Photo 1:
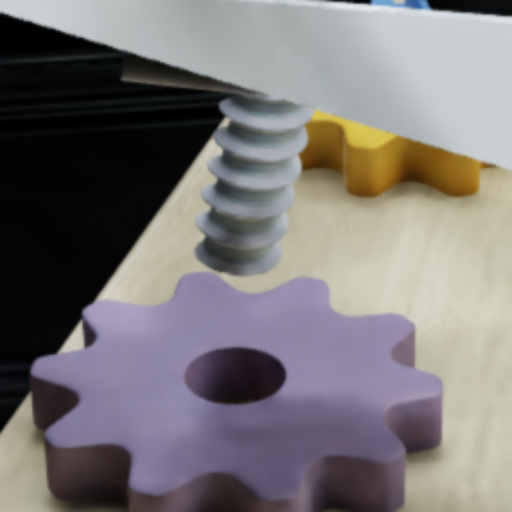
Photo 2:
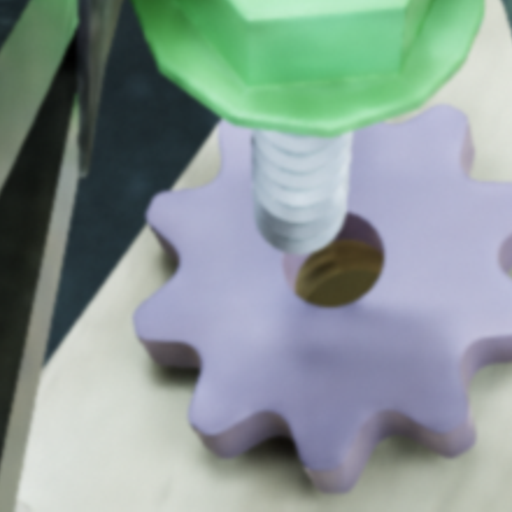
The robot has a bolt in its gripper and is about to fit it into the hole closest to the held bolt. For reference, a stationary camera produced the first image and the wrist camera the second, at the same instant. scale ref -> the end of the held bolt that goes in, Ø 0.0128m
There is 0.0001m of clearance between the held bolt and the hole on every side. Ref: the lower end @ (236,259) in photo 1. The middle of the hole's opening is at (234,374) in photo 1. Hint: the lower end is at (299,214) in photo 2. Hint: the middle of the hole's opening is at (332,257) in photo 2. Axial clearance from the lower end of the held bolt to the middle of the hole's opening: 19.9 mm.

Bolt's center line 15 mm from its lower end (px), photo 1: (259,153)
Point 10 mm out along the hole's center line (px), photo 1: (233,309)
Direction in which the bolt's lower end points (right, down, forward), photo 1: [-0.17, 0.90, 0.40]
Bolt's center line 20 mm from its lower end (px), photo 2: (302,129)
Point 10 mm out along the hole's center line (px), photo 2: (318,222)
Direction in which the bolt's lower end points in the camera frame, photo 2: [0.01, 0.64, 0.77]
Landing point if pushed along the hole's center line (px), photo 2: (329,286)
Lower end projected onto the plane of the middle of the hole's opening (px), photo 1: (239,391)
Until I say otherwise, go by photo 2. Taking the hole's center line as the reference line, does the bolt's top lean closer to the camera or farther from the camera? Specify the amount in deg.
5.0° closer
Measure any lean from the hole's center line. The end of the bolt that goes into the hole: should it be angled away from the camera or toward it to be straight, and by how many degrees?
Toward the camera, 5.0°
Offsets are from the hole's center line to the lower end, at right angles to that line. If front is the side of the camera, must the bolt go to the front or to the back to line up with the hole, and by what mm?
To the back, 4 mm.
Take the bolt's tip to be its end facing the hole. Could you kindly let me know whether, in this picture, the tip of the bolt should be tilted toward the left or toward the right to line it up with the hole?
The tip should be tilted toward the right.
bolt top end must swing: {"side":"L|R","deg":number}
{"side":"L","deg":11.1}
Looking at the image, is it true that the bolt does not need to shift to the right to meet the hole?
No
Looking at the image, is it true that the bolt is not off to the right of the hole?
Yes
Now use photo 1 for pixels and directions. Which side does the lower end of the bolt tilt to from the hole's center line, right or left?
Left
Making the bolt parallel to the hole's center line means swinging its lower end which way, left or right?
Right
